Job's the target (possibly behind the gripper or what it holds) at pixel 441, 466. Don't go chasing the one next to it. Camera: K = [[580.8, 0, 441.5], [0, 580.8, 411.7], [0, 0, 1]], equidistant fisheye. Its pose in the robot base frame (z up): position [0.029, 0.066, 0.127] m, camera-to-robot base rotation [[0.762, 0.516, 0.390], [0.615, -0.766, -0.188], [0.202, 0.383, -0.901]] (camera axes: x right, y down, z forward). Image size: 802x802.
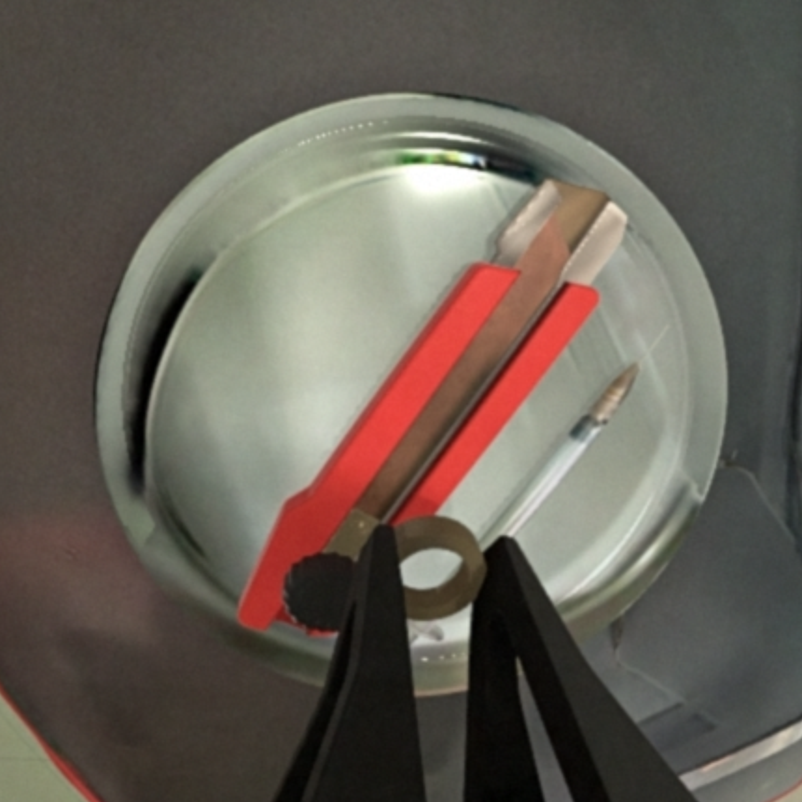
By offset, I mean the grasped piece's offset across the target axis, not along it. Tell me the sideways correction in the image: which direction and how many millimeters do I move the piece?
Right, 10.2 mm
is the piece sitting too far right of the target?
no
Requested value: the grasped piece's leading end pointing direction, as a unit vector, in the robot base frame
[0.02, 0.01, -1.00]
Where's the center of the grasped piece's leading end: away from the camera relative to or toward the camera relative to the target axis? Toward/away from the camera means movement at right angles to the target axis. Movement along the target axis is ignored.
Away
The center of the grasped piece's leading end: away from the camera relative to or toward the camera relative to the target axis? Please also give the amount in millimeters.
Away, 14.1 mm
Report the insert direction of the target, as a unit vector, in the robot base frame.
[0.00, 0.00, -1.00]
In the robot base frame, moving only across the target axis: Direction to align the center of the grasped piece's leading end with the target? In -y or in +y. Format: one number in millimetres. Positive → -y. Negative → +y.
-16.5
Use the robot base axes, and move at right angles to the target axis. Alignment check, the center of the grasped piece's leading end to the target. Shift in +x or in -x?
-x
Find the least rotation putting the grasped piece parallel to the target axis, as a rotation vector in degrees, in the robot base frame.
[-1, 1, 0]
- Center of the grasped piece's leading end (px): (426, 559)
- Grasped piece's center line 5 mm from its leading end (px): (429, 573)
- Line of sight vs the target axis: 31°
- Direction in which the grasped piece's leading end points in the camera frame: [-0.18, -0.38, 0.91]
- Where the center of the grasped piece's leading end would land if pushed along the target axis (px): (417, 529)
